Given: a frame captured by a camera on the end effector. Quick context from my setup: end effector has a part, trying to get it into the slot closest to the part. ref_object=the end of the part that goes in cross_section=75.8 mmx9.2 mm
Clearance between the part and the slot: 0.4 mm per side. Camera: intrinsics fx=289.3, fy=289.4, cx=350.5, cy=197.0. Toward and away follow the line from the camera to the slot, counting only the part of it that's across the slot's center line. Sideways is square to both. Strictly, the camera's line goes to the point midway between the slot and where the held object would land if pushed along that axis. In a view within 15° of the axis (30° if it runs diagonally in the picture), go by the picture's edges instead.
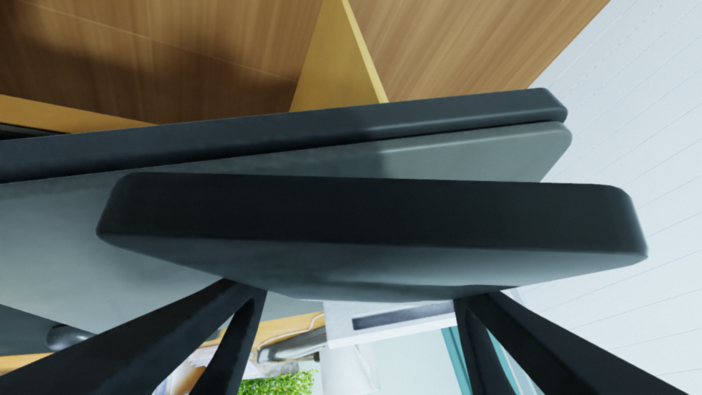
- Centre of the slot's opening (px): (405, 313)
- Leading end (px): (360, 295)
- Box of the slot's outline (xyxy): [350, 297, 459, 330]
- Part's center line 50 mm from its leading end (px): (360, 288)
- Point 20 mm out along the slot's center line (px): (410, 304)
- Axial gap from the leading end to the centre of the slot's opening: 25.9 mm
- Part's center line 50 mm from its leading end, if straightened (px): (362, 263)
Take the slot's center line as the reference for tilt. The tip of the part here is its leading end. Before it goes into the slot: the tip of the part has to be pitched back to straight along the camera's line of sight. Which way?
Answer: Toward the lens
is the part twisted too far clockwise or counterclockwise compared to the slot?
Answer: clockwise
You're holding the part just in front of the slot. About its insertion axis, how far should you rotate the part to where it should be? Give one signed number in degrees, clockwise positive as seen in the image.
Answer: -12.4°
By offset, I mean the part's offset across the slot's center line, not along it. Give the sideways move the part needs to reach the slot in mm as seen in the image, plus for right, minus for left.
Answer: +31.8 mm
